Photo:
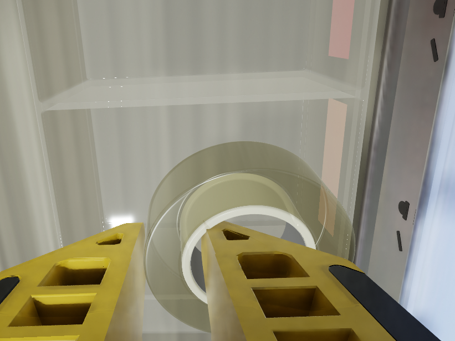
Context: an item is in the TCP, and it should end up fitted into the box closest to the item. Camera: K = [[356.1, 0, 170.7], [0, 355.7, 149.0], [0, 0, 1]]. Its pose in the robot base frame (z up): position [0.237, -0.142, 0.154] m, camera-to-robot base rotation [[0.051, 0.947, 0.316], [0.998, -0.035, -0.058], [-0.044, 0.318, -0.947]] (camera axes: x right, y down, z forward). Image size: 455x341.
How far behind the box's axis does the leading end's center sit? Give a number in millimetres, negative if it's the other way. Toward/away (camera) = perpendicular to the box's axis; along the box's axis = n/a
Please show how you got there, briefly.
Leading end at [236, 222], box at [200, 208]
Gap along the axis ≈ 7.5 mm
Pushed straight in, it lands at [233, 210]
Its miss has a component of 7.2 px away from the viewer
Scale that way ≈ 2.8 px/mm
Offset = 7.2 / 2.8 = 2.6 mm
Answer: 2.6
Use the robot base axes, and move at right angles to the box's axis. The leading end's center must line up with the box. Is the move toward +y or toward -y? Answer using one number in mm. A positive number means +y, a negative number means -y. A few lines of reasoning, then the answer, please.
Move to the right ≈ -10.2 mm, along [-0.13, 0.99, 0.00]
Move away from the viewer ≈ -2.6 mm, along [0.99, 0.13, 0.00]
y: -10.2 × 0.99 + -2.6 × 0.13 = -10.4 mm
Answer: -10.4
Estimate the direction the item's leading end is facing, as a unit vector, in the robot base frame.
[-0.09, -0.05, -0.99]
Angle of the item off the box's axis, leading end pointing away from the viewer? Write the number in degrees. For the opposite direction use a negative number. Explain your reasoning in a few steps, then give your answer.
If it were straight, the item would be seen about 31° from end-on
It's seen about 37° from end-on
Its tail end leans 37 - 31 = 6° away from the viewer, so its leading end points toward the viewer
Answer: -6
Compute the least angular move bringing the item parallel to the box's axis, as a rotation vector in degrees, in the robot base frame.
[3, -5, 0]
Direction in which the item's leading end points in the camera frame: [-0.01, -0.40, 0.92]
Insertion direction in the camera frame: [0.04, -0.32, 0.95]
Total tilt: 6°
